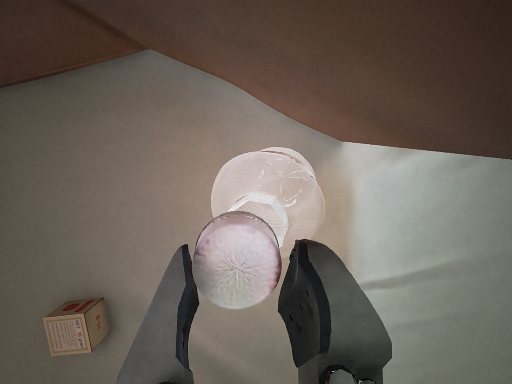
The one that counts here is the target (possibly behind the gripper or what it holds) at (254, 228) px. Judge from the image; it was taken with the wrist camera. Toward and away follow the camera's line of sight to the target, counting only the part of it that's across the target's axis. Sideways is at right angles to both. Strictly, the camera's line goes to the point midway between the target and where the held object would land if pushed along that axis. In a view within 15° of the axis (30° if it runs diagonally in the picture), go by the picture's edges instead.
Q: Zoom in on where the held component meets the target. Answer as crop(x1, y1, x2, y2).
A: crop(140, 150, 330, 340)
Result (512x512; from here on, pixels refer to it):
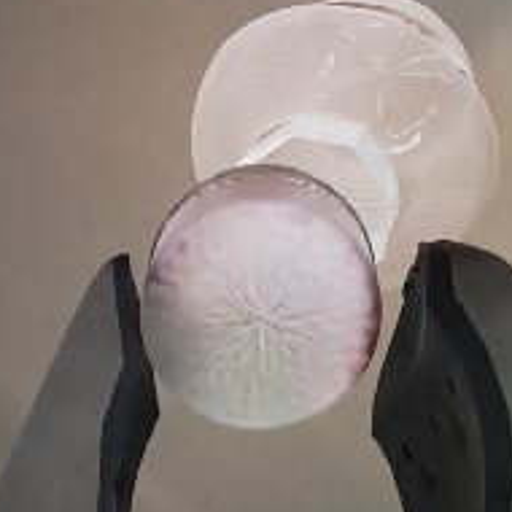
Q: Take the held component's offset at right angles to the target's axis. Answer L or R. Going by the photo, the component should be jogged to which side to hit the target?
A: R
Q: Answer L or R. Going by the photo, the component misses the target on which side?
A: L
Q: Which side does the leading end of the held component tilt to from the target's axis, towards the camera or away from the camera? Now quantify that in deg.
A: away, 5 degrees
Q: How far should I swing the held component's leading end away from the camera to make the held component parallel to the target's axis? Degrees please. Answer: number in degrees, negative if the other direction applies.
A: -5
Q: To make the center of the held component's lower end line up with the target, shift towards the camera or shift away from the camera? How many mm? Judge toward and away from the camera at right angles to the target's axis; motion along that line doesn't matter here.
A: towards, 9.1 mm
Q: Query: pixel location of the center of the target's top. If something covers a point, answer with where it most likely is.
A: x=309, y=211
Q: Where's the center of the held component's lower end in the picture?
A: x=262, y=275
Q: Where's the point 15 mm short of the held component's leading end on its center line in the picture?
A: x=265, y=305
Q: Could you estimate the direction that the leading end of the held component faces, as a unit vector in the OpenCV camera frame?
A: [-0.07, -0.11, 0.99]
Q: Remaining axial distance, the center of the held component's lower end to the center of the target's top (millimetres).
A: Unclear when looking along the axis: roughly 6 to 23 mm. A side view would settle it.
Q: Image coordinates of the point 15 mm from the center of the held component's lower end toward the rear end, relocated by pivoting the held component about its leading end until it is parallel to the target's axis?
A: x=246, y=306
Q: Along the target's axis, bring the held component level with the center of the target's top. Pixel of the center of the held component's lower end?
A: x=272, y=255
